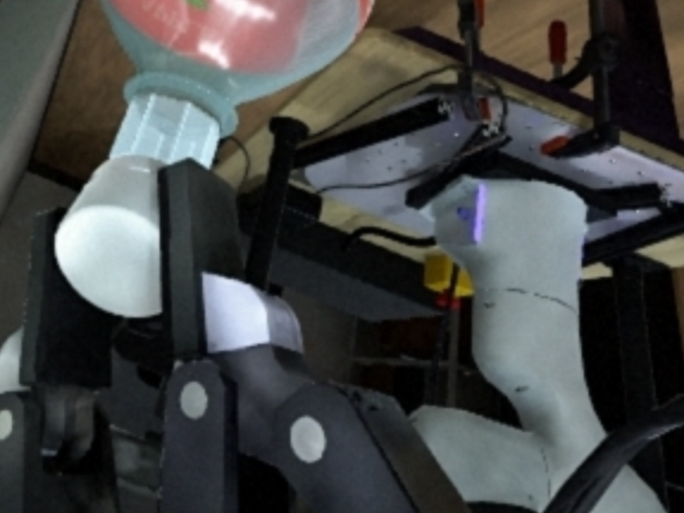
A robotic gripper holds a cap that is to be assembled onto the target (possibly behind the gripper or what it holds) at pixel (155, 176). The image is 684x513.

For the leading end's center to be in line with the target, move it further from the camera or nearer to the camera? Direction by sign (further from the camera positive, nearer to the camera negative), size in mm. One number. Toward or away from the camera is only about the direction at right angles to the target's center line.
0.4

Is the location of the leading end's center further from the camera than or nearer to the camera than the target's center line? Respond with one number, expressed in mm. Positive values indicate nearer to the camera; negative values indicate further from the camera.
0.4

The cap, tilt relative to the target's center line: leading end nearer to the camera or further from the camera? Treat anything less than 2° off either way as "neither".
further

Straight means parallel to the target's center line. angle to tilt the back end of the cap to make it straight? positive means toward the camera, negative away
-32°

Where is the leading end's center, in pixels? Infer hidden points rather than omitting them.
(145, 208)

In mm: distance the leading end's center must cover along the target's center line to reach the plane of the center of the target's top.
8.7 mm

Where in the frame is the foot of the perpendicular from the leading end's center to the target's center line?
(144, 208)

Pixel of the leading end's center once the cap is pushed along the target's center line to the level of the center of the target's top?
(156, 176)
